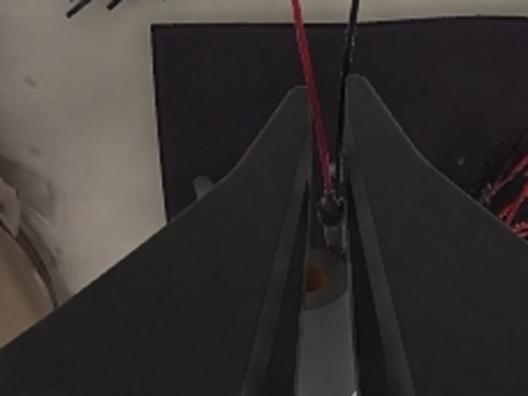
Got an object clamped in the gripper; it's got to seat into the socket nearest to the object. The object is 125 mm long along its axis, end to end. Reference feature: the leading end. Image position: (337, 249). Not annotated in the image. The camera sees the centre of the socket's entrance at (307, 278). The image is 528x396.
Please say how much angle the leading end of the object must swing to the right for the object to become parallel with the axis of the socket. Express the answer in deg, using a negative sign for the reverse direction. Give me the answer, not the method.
-1

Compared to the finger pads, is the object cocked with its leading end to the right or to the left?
Right

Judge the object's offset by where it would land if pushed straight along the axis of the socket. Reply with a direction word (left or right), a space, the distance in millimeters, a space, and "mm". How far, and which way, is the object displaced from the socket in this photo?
right 6.7 mm

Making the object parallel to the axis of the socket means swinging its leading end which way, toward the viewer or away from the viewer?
Toward

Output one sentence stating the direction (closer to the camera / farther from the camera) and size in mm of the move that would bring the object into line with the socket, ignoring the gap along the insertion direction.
Move it 6.6 mm closer to the camera.

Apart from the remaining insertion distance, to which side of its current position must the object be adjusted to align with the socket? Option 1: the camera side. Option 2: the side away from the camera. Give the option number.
1

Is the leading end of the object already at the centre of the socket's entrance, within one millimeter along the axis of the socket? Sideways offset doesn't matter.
Yes
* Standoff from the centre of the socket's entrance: 0.4 mm
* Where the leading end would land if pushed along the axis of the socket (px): (337, 251)
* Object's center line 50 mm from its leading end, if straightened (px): (315, 46)
